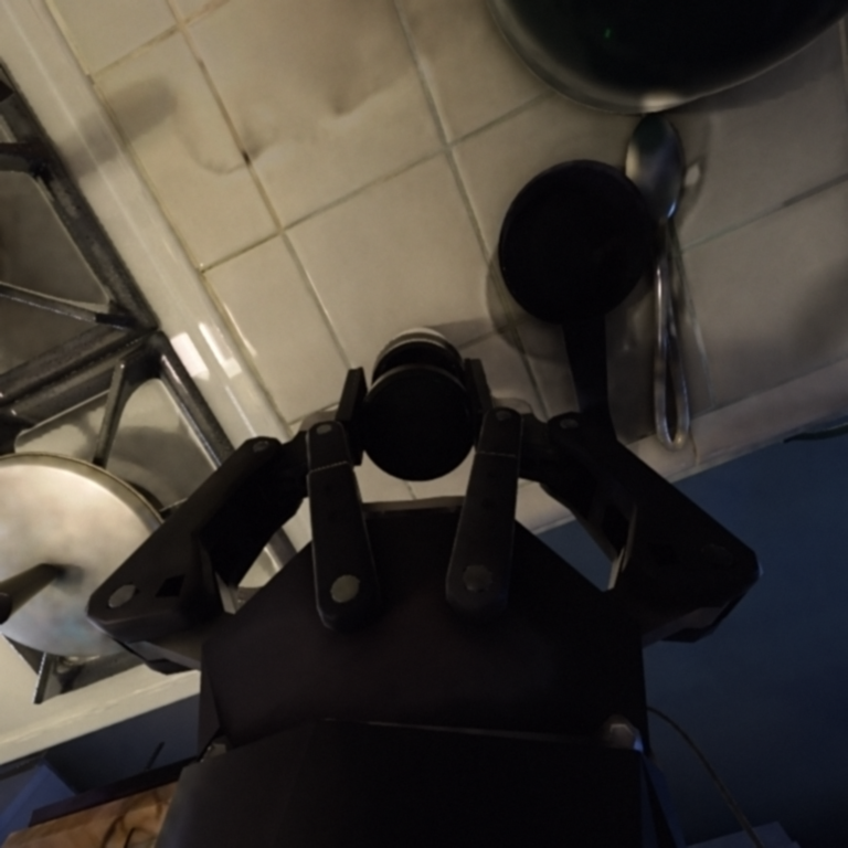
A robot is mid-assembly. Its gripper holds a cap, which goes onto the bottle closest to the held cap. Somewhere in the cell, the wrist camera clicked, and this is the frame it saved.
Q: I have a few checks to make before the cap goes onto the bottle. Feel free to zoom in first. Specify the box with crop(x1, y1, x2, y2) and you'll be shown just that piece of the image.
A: crop(260, 230, 530, 500)
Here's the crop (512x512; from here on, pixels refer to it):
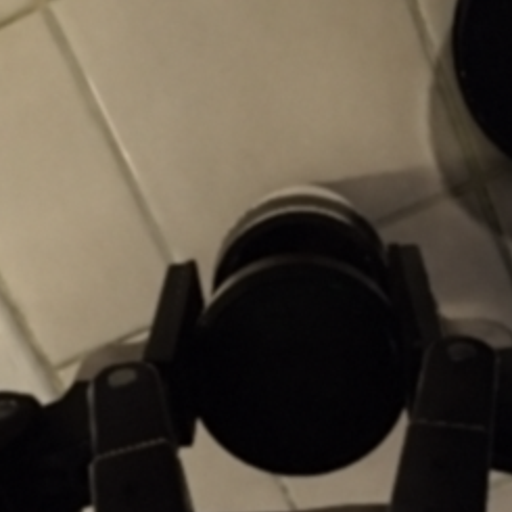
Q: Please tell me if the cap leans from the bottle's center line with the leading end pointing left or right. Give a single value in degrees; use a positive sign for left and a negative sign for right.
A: -0.2
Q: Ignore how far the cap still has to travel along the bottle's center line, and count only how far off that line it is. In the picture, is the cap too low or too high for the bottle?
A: It's too low in the picture.
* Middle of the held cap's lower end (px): (300, 356)
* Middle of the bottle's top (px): (301, 302)
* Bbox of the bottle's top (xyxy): [211, 210, 391, 388]
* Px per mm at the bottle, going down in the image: 4.5
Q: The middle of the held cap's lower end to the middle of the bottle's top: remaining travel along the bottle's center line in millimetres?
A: Unclear when looking along the axis: about 0 to 11 mm. A side view would help.
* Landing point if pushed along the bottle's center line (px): (300, 348)
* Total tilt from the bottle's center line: 2.4°
